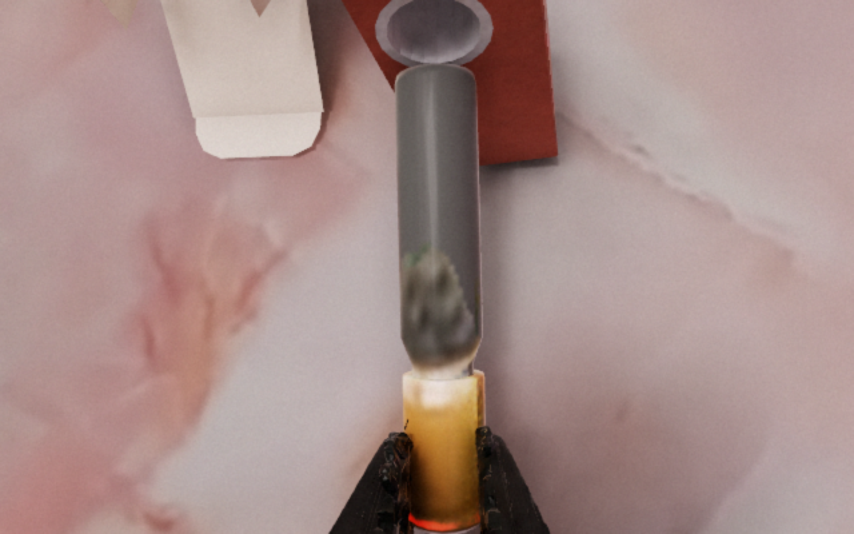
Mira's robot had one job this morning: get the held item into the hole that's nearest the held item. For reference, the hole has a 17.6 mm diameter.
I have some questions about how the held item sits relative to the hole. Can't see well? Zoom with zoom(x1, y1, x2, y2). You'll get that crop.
zoom(230, 0, 690, 460)
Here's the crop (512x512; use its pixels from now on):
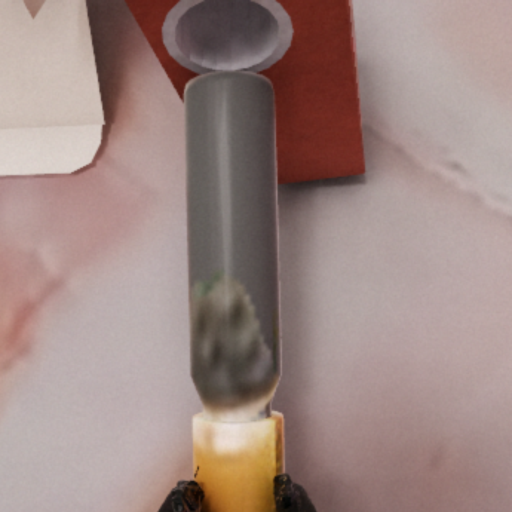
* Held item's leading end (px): (228, 86)
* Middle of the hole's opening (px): (227, 36)
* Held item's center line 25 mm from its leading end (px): (231, 225)
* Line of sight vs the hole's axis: 50°
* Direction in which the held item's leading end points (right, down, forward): [-0.02, -1.00, 0.01]
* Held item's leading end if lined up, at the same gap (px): (227, 55)
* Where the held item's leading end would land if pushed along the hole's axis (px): (228, 69)

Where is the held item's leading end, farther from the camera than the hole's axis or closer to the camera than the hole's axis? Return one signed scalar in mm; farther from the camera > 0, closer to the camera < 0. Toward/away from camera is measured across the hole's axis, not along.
8.4

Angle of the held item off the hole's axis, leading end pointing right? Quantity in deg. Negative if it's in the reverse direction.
-1

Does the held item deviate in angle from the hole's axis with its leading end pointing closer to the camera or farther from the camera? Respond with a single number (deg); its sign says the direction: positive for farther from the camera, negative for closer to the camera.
-16

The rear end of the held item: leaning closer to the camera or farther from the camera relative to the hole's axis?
Farther
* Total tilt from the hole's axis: 16°
